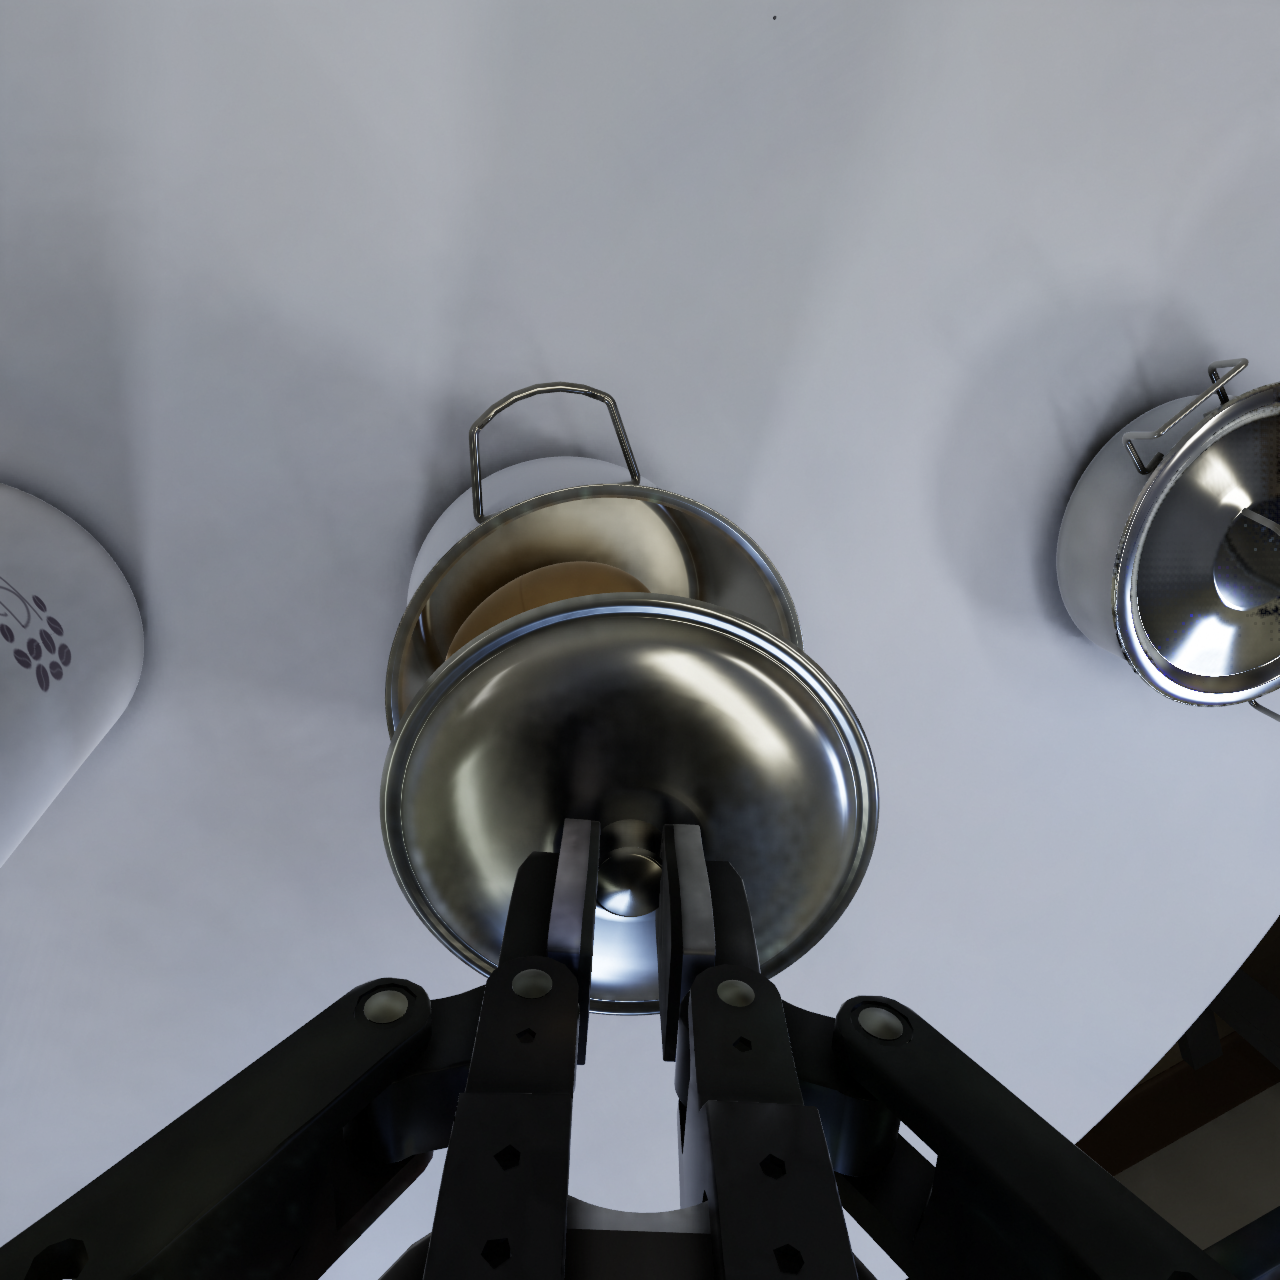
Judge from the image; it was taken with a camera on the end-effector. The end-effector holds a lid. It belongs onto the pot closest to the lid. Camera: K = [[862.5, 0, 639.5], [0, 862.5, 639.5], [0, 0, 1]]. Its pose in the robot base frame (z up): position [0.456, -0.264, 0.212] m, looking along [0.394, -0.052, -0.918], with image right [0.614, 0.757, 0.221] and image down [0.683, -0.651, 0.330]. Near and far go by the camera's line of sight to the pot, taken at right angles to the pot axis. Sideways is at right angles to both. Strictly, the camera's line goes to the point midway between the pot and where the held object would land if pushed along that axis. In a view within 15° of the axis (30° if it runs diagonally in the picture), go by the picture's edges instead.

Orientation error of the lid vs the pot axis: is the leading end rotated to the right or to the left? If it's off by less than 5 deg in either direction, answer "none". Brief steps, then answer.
Leading end at (630, 825)
10 mm back along its center line: (630, 857)
If it were straight, that would be at (641, 854)
The difference has a component of 11.6 px to the left
At about 5.44 px/mm, that's 11.6 / 5.44 = 2.1 mm
Its tail end leans asin(2.1 / 10) = 12° that way, so its leading end points to the right
=> right
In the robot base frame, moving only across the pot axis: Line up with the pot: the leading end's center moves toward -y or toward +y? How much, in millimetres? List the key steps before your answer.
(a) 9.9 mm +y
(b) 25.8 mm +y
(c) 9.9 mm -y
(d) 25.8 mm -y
Move to the right ≈ 6.1 mm, along [0.32, 0.95, 0.00]
Move further from the camera ≈ -12.9 mm, along [0.95, -0.32, 0.00]
y: 6.1 × 0.95 + -12.9 × -0.32 = 9.9 mm
=> a
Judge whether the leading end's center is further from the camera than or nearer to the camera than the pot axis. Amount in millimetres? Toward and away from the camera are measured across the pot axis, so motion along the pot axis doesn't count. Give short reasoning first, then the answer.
Leading end at (630, 825), pot at (606, 696)
Gap along the axis ≈ 31.1 mm
Pushed straight on, it lands at (601, 753)
Its miss has a component of 50.7 px further from the camera
Scale that way ≈ 3.94 px/mm
Offset = 50.7 / 3.94 = 12.9 mm
=> further, 12.9 mm
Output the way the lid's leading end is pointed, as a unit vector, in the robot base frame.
[0.09, 0.19, -0.98]
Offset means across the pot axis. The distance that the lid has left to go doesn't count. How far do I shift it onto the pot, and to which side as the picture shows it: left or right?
6.1 mm to the right
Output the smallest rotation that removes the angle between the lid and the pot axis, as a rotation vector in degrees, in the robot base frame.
[-11, 5, 0]
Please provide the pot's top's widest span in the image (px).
428 px
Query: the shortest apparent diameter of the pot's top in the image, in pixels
386 px
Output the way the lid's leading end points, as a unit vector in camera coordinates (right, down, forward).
[-0.01, -0.39, 0.92]
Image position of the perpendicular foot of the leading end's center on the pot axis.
(636, 760)
